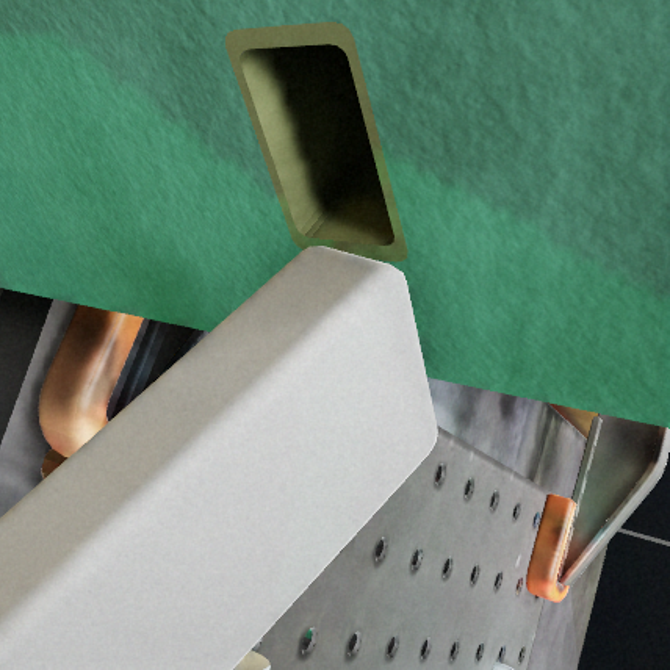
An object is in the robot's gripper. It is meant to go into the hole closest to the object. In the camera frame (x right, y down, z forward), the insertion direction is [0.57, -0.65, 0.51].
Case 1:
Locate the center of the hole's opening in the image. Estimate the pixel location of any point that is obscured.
(318, 151)

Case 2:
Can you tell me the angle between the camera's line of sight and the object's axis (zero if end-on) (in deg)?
60°

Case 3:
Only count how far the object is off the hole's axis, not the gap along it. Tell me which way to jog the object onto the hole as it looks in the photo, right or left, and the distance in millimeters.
Left, 11.8 millimeters

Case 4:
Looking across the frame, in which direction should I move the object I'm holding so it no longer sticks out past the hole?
To the left.

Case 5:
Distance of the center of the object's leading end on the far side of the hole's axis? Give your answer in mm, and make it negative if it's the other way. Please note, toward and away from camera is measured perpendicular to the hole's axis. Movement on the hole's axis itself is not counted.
1.1

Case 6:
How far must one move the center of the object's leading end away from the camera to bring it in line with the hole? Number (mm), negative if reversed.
-1.1

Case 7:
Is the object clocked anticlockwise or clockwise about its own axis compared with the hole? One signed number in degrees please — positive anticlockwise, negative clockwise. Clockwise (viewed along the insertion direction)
2

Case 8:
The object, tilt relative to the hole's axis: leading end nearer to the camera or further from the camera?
nearer

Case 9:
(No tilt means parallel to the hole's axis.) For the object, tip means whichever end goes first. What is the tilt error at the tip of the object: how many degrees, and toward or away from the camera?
8° toward the camera

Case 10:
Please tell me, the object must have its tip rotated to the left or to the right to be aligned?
To the left.

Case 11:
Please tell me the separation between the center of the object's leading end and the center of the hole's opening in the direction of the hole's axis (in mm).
9.4 mm

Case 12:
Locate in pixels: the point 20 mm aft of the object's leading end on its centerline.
(184, 529)

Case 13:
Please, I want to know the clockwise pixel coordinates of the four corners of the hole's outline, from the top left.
(235, 49), (344, 43), (397, 247), (299, 236)

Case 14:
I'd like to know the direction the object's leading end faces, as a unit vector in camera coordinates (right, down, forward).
[0.72, -0.59, 0.37]

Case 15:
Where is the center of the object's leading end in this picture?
(386, 331)

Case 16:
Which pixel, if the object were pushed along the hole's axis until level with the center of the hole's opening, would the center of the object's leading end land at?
(440, 249)
